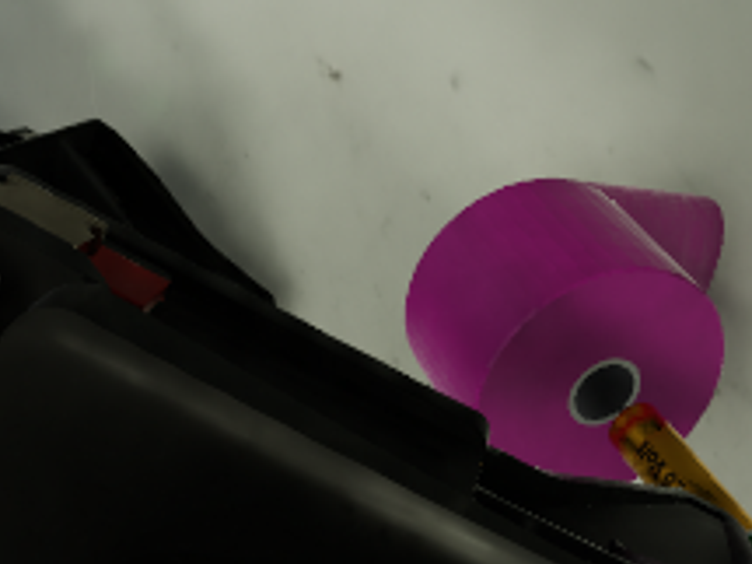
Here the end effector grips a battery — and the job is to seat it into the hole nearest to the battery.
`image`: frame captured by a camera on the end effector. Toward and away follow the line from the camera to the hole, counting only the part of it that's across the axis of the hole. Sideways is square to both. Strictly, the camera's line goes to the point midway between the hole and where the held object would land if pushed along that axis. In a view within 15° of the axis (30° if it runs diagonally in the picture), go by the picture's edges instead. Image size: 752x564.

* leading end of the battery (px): (631, 423)
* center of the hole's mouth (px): (604, 392)
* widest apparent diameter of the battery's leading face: 58 px
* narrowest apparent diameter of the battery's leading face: 35 px
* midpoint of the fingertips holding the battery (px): (643, 502)
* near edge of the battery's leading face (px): (620, 409)
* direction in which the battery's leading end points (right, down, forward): [-0.50, -0.58, 0.64]
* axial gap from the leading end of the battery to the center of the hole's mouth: 10.2 mm
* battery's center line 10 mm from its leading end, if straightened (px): (658, 457)
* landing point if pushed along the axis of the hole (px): (605, 391)
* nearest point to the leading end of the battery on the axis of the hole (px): (630, 425)
